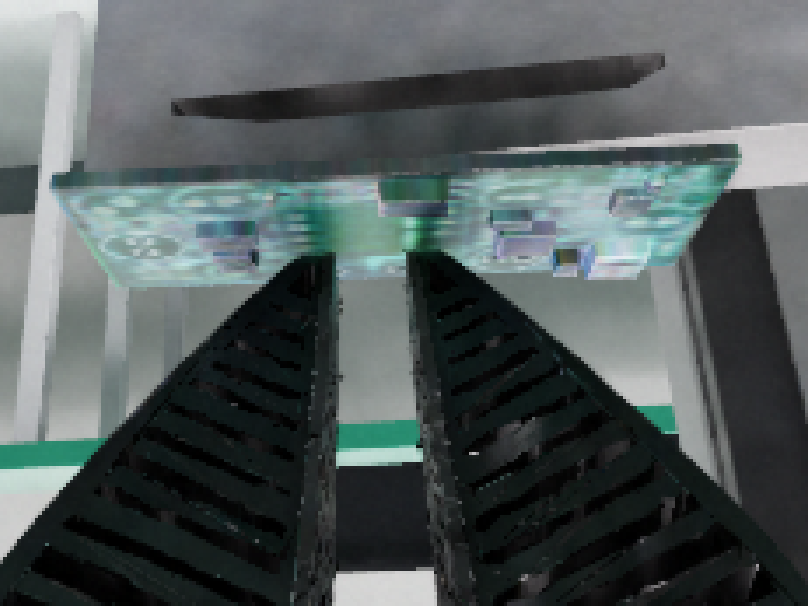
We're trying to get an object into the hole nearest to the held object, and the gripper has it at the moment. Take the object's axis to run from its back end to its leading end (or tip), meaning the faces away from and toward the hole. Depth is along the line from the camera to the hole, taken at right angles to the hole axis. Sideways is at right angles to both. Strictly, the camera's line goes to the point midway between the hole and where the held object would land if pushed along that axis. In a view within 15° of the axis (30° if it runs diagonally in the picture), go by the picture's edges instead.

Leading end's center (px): [395, 277]
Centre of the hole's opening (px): [411, 92]
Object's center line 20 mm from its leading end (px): [394, 218]
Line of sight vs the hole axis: 21°
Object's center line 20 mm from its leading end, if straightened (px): [370, 240]
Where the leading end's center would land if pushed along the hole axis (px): [402, 288]
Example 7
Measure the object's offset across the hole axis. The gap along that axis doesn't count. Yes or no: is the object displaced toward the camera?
Yes
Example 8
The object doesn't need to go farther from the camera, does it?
Yes, it does.
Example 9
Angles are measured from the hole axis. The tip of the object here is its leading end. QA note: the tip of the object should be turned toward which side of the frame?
Right
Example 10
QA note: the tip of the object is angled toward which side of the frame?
Left
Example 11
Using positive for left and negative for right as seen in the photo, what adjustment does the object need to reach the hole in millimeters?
-12 mm
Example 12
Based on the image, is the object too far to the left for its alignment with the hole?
Yes
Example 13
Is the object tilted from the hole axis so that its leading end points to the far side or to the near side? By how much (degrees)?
3° to the near side
